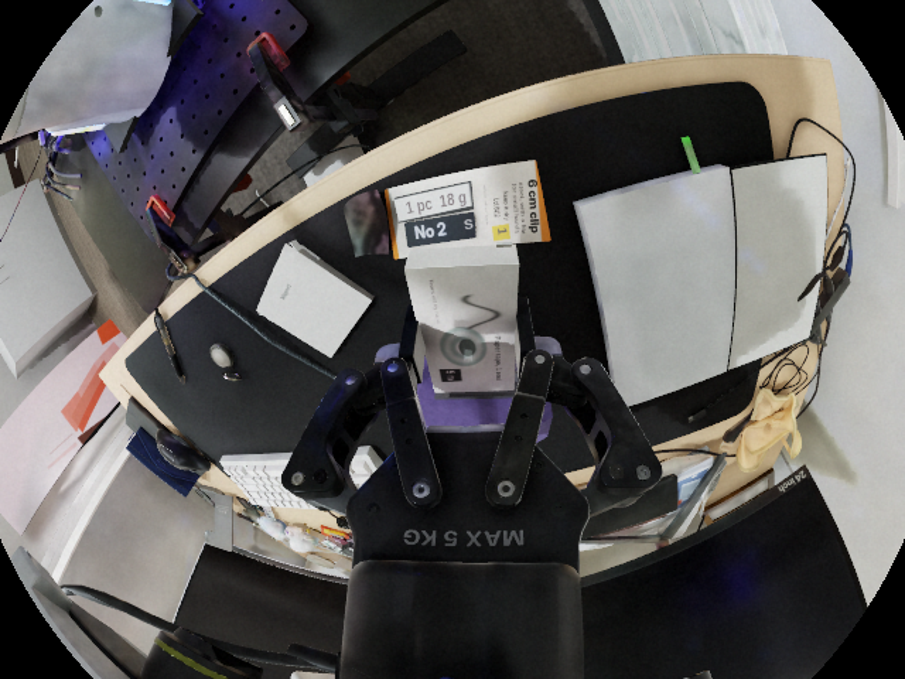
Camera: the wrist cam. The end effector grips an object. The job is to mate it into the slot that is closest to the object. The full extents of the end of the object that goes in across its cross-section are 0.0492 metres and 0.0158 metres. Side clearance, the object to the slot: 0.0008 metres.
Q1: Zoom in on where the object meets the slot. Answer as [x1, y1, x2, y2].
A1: [340, 210, 600, 470]
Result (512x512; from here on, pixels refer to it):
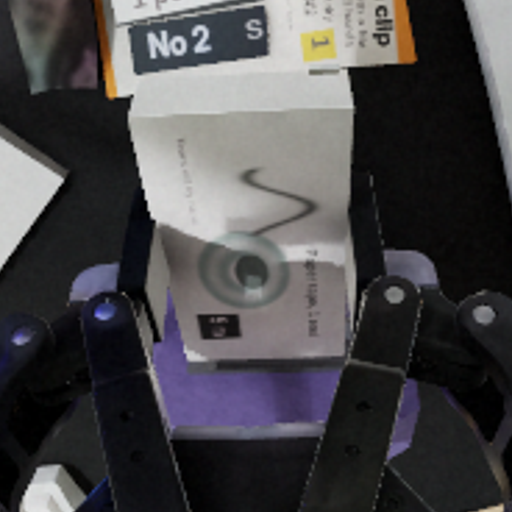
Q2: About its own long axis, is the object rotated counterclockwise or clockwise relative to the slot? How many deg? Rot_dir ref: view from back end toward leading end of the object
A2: counterclockwise, 0.9 deg
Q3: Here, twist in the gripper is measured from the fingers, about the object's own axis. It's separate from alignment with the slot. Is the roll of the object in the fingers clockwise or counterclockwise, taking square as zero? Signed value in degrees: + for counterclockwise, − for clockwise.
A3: 0.2
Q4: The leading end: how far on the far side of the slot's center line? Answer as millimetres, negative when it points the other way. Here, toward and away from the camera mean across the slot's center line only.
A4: -1.6
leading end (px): (265, 339)
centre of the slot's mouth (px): (281, 345)
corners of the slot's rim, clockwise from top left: (206, 326), (356, 321), (360, 365), (203, 369)
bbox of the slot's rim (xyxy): [203, 321, 360, 369]
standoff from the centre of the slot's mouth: 7.1 mm
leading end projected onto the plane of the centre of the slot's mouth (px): (267, 351)
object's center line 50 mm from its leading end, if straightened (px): (253, 230)
